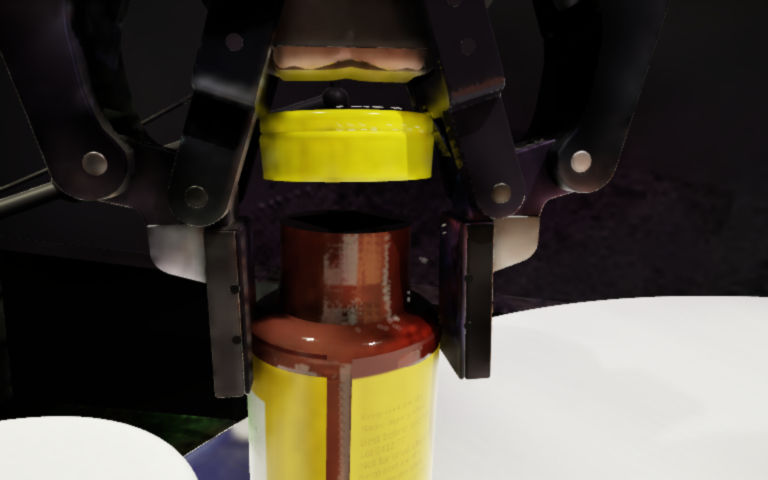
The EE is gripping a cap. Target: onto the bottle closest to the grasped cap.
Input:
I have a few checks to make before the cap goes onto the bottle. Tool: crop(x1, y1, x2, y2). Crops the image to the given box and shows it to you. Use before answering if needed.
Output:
crop(220, 30, 460, 270)
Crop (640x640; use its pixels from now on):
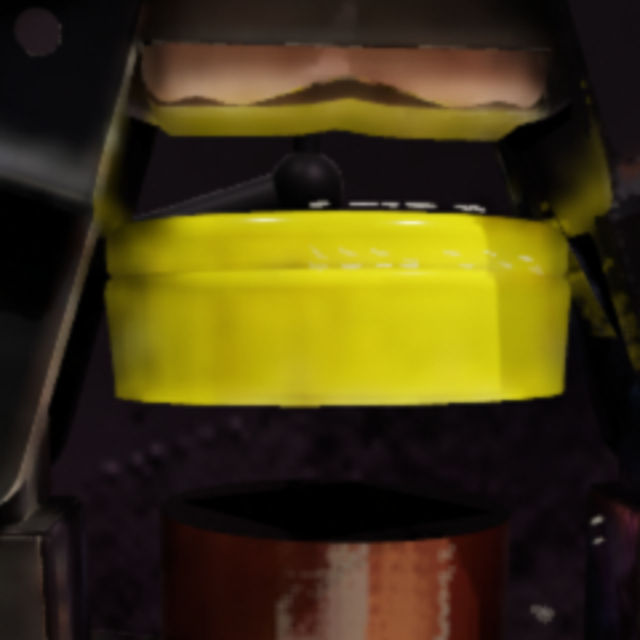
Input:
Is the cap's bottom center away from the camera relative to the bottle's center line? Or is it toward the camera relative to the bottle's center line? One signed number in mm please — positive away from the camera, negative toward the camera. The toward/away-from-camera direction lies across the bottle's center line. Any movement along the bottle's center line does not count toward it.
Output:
-1.8
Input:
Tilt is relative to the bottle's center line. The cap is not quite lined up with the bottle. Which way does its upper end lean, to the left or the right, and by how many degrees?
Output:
To the left, 2°
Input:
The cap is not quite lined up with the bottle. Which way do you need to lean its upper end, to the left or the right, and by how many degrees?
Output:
To the right, 2°
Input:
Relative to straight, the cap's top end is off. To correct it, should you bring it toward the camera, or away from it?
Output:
toward
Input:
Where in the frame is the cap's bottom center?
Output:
(342, 391)
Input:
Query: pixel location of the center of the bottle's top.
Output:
(336, 506)
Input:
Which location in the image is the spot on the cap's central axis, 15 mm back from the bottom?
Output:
(339, 219)
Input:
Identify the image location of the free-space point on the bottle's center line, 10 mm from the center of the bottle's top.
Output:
(338, 398)
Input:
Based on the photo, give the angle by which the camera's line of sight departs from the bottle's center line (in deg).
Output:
80 degrees
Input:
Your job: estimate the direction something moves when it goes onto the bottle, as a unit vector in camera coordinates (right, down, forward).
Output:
[-0.03, 0.98, 0.22]
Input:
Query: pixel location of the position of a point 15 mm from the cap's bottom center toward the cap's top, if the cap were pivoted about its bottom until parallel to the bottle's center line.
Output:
(345, 218)
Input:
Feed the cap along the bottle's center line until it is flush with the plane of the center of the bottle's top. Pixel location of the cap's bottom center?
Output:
(340, 510)
